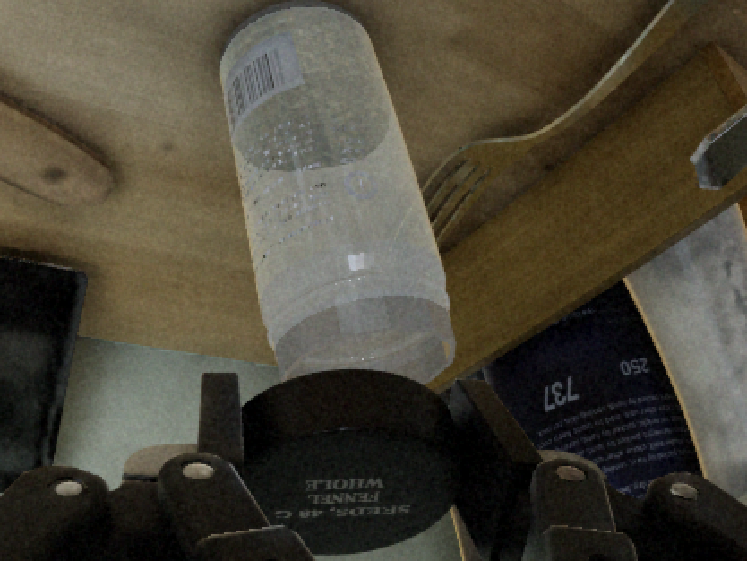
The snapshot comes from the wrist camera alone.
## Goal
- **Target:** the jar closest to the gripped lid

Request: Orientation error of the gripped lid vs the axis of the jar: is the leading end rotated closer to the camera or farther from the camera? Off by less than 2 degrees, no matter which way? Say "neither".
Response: Farther
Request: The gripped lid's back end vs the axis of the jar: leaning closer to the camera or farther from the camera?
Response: Closer
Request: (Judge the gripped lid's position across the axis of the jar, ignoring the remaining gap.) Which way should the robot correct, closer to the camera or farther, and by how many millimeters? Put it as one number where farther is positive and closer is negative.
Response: +15.2 mm
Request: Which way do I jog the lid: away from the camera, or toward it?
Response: away
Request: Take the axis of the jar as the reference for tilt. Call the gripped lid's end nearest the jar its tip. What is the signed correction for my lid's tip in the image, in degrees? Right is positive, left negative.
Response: -4°
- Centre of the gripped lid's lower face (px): (338, 444)
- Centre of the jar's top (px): (369, 370)
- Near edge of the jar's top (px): (363, 331)
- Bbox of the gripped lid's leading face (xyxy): [223, 368, 453, 505]
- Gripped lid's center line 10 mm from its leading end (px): (342, 485)
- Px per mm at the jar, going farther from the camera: 1.7
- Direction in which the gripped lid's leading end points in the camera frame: [0.05, -0.73, 0.68]
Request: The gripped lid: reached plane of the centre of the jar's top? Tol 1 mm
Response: No
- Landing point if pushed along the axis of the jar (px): (321, 351)
